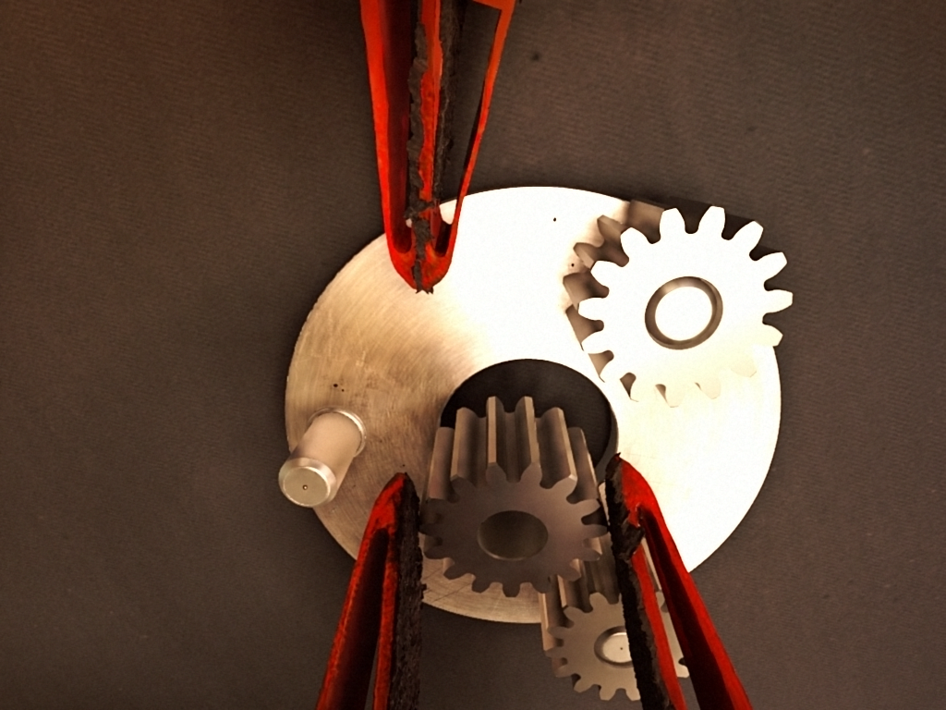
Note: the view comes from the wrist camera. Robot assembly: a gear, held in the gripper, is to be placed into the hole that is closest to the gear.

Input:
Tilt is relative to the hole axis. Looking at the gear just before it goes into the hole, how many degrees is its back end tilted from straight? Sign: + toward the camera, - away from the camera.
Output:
-7°

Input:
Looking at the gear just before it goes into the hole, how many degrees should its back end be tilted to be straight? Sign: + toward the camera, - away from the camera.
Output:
+7°

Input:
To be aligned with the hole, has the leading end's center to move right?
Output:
Yes
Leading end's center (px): [508, 461]
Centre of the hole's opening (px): [526, 442]
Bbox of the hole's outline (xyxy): [437, 359, 617, 516]
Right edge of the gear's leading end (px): [589, 456]
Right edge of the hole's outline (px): [617, 437]
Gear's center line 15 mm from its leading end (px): [510, 502]
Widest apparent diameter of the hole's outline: 180 px
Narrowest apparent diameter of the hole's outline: 155 px
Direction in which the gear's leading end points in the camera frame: [0.03, -0.48, 0.88]
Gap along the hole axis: 8.9 mm
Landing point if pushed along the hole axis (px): [508, 443]
